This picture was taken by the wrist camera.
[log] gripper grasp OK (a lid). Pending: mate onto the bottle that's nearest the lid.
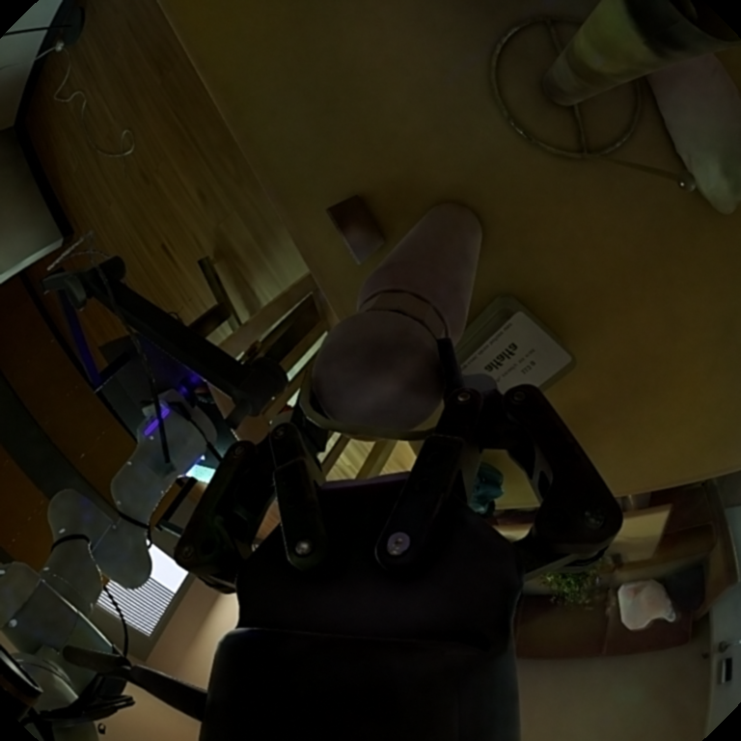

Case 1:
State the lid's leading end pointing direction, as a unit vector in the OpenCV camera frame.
[0.06, -0.57, 0.82]

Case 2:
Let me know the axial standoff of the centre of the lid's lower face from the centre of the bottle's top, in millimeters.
20

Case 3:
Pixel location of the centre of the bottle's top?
[391, 350]

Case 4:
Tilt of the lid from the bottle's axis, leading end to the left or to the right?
Left

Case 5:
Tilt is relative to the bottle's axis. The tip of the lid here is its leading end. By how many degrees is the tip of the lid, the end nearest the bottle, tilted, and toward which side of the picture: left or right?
13.1° to the left

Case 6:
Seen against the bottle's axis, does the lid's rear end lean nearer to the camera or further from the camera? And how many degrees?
9.6° nearer

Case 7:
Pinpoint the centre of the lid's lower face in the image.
[379, 366]

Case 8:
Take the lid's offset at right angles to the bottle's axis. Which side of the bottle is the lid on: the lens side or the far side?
the lens side

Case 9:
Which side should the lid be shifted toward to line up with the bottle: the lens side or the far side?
the far side

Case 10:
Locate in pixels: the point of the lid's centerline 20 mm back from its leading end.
[377, 393]
